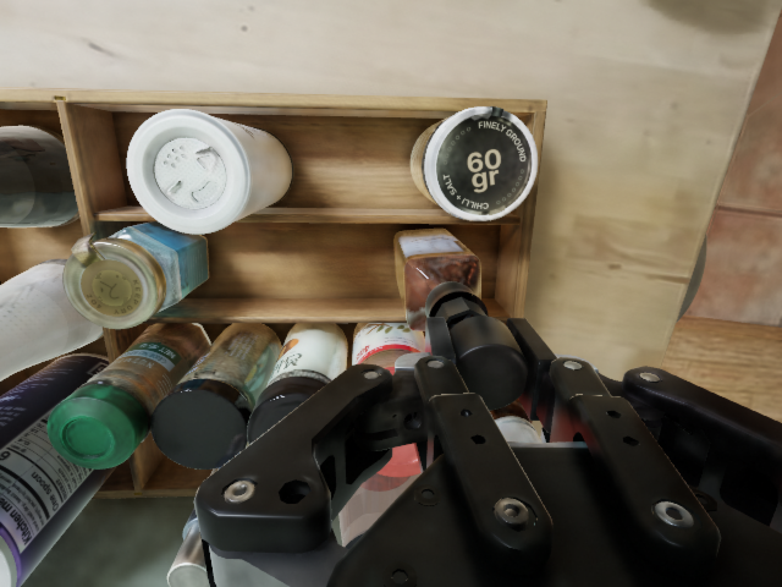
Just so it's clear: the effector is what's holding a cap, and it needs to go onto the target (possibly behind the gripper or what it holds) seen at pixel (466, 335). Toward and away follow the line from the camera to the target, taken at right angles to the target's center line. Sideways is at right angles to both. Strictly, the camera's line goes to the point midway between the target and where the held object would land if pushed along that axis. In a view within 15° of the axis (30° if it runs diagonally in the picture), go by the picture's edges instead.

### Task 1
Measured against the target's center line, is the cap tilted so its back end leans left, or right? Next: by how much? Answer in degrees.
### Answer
Left, 6.8 degrees
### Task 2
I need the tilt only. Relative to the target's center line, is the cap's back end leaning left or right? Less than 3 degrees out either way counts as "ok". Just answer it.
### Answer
Left
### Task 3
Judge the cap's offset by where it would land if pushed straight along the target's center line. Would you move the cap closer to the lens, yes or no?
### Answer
Yes
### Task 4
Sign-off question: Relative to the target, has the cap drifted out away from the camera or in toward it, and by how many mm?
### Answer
Out away from the camera, 1.9 mm
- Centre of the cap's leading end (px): (478, 346)
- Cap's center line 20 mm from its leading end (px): (489, 379)
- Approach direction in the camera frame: [-0.05, -0.30, 0.95]
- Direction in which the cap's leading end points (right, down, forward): [0.00, -0.43, 0.90]
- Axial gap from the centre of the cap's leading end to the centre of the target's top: 8.7 mm
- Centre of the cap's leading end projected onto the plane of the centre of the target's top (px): (472, 337)
